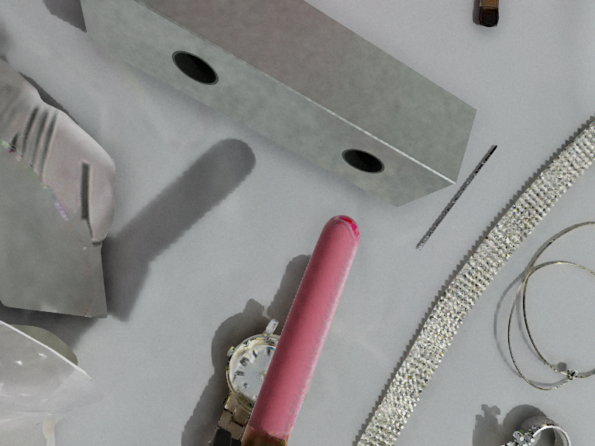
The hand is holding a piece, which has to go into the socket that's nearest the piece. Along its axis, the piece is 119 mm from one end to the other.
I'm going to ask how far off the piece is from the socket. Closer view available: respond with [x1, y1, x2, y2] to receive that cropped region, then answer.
[200, 100, 510, 410]
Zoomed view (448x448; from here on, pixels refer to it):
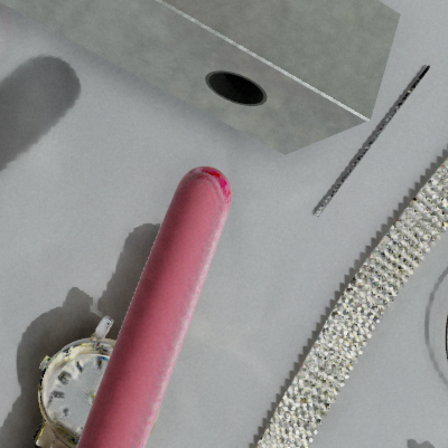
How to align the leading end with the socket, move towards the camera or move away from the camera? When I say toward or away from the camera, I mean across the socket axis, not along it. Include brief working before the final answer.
Leading end at (213, 169), socket at (235, 89)
Gap along the axis ≈ 21.0 mm
Pushed straight in, it lands at (241, 94)
Its miss has a component of 3.6 px away from the camera
Scale that way ≈ 2.01 px/mm
Offset = 3.6 / 2.01 = 1.8 mm
=> towards
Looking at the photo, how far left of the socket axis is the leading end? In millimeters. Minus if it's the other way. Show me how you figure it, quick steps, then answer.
Leading end at (213, 169), socket at (235, 89)
Gap along the axis ≈ 21.0 mm
Pushed straight in, it lands at (241, 94)
Its miss has a component of 7.0 px right
Scale that way ≈ 4.14 px/mm
Offset = 7.0 / 4.14 = 1.7 mm
=> -1.7
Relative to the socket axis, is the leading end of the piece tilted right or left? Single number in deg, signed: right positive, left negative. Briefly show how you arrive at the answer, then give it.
Leading end at (213, 169)
50 mm back along its center line: (136, 379)
If it were straight, that would be at (136, 379)
The difference has a component of 0.4 px right
At about 4.86 px/mm, that's 0.4 / 4.86 = 0.1 mm
Its rear end leans asin(0.1 / 50) = 0° that way
=> 0
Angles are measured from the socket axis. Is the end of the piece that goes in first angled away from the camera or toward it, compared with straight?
away
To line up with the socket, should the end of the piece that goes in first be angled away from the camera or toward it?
toward
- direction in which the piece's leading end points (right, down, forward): [0.36, -0.87, 0.34]
